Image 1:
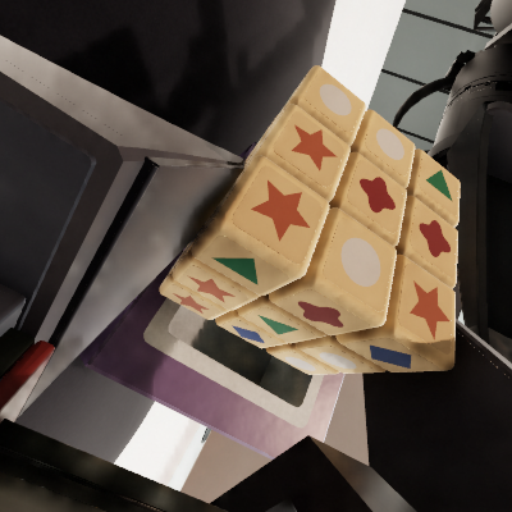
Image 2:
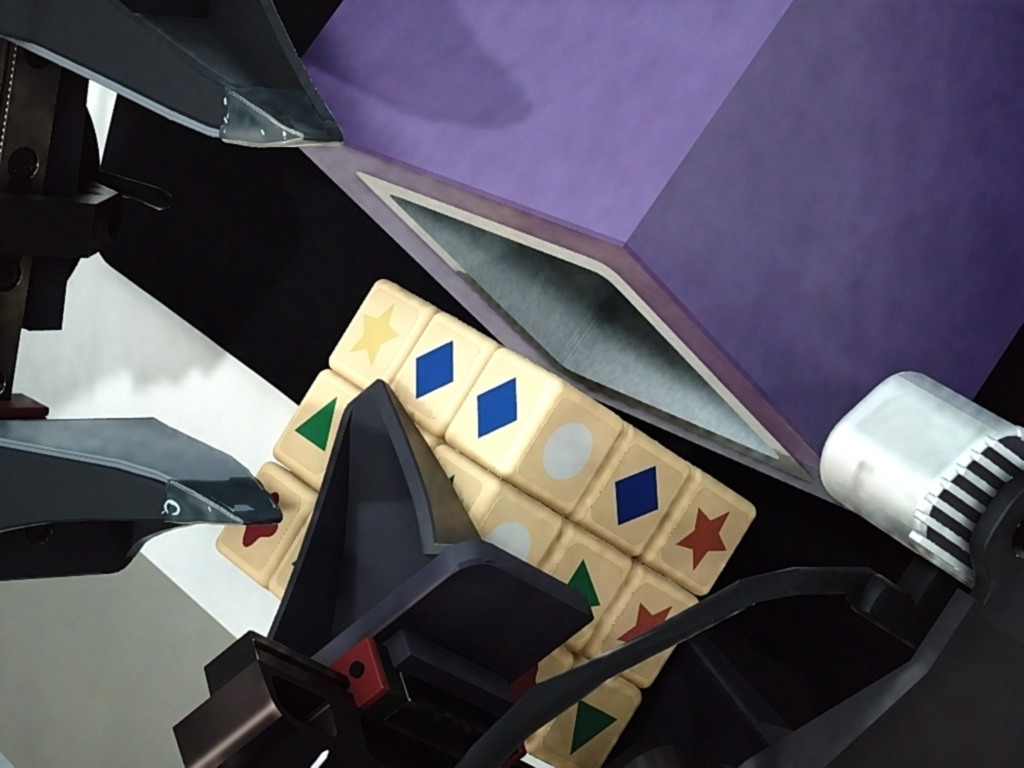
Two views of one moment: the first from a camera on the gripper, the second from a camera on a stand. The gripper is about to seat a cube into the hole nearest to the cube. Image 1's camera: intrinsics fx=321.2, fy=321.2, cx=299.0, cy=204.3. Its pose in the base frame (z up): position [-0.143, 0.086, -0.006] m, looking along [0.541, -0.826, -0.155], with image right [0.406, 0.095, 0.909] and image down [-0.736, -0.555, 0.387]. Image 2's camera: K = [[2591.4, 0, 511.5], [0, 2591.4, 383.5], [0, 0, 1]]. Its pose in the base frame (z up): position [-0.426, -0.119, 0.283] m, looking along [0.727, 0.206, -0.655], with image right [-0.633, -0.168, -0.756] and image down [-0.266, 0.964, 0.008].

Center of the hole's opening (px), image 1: [276, 296]
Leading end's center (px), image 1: [271, 262]
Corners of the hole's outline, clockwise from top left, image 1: [254, 193], [349, 273], [300, 410], [164, 330]
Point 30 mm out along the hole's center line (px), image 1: [325, 291]
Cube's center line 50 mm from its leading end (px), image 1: [356, 207]
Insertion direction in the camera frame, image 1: [-0.58, 0.27, 0.77]
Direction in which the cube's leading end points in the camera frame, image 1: [-0.50, 0.41, 0.76]
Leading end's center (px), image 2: [570, 388]
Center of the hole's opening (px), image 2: [583, 326]
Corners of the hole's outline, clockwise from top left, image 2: [383, 190], [605, 275], [784, 462], [564, 368]
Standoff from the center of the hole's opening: 8.0 mm
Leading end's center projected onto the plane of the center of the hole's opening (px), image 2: [595, 352]
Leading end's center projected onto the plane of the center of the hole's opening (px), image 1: [260, 265]
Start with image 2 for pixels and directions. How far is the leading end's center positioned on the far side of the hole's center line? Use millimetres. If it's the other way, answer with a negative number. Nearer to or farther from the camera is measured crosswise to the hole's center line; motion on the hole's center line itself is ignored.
12.9
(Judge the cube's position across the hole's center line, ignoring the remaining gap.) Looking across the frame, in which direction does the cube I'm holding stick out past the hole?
To the right.
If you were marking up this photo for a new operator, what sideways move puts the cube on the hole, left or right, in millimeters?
Left, 4.3 mm
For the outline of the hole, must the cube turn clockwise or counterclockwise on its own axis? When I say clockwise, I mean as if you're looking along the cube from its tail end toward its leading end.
Clockwise
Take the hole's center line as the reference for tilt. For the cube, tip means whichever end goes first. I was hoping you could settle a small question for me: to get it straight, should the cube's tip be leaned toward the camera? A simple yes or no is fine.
No
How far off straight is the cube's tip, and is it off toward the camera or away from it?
9°, toward the camera
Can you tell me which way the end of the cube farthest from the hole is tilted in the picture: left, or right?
Right
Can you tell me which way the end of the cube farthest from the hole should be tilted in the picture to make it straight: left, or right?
Left
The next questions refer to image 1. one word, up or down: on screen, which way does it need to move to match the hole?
down
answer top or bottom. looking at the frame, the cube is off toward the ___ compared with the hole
top
